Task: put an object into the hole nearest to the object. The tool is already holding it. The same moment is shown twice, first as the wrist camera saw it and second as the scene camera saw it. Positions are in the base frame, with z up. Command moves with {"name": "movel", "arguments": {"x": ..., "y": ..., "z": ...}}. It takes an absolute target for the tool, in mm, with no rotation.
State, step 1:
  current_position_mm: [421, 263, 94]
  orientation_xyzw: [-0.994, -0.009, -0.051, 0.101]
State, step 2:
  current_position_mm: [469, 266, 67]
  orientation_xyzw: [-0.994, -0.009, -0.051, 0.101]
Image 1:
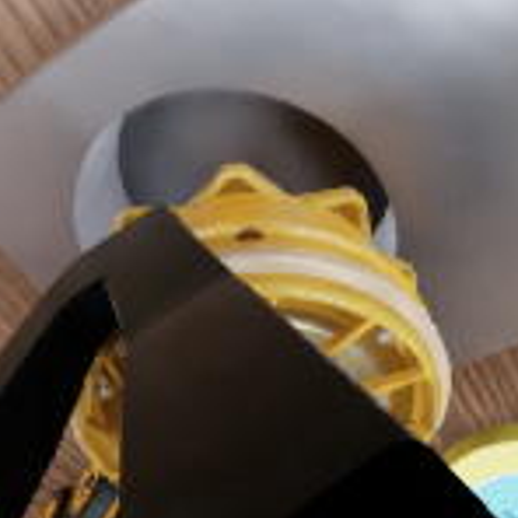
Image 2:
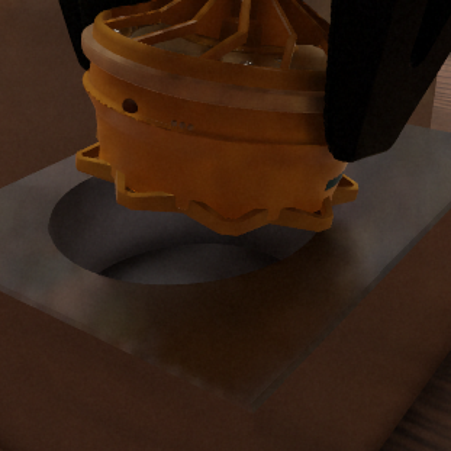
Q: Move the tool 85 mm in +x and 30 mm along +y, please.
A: {"name": "movel", "arguments": {"x": 554, "y": 296, "z": 67}}

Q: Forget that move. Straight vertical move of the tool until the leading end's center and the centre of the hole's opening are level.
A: {"name": "movel", "arguments": {"x": 469, "y": 266, "z": 58}}

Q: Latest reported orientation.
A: [-0.994, -0.009, -0.051, 0.101]
